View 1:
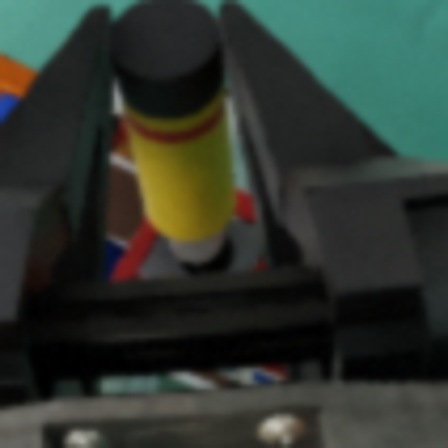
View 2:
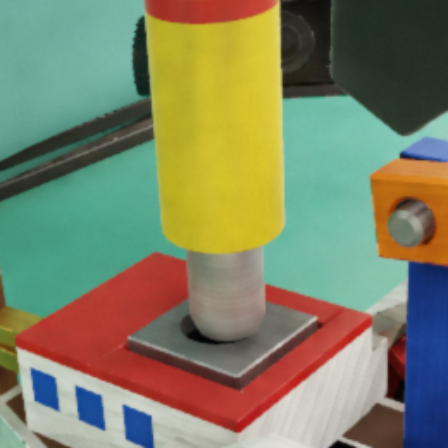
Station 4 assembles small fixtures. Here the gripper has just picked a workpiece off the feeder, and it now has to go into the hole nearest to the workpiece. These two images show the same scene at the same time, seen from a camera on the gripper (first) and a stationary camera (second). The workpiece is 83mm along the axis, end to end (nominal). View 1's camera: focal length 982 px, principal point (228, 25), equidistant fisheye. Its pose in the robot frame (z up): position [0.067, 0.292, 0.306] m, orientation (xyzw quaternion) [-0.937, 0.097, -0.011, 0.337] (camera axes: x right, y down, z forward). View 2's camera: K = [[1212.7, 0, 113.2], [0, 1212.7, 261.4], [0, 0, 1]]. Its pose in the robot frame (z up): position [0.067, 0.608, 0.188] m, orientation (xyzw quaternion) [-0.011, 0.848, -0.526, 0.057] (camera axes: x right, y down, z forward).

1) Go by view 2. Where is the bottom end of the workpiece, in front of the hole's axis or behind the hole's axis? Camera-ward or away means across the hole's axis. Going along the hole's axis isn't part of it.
in front

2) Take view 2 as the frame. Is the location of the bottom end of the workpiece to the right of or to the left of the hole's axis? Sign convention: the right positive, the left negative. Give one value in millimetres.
1.8

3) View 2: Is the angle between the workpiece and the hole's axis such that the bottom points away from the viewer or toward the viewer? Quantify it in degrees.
away, 3°

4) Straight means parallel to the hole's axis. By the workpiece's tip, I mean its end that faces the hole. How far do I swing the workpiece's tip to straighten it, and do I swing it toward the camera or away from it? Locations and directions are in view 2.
3°, toward the camera
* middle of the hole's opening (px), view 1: (206, 253)
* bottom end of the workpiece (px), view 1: (197, 244)
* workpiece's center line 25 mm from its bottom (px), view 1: (189, 194)
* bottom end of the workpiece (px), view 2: (228, 324)
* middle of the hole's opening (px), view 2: (218, 324)
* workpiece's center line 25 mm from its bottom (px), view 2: (222, 205)
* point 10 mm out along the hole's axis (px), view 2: (215, 278)
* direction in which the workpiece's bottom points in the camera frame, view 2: [0.09, 0.87, 0.48]
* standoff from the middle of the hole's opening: 1.3 mm
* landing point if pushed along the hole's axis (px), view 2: (228, 330)
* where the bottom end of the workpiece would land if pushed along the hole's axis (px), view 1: (197, 246)

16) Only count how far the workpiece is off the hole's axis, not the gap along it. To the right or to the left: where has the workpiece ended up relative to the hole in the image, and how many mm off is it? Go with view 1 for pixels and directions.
To the left, 2.0 mm
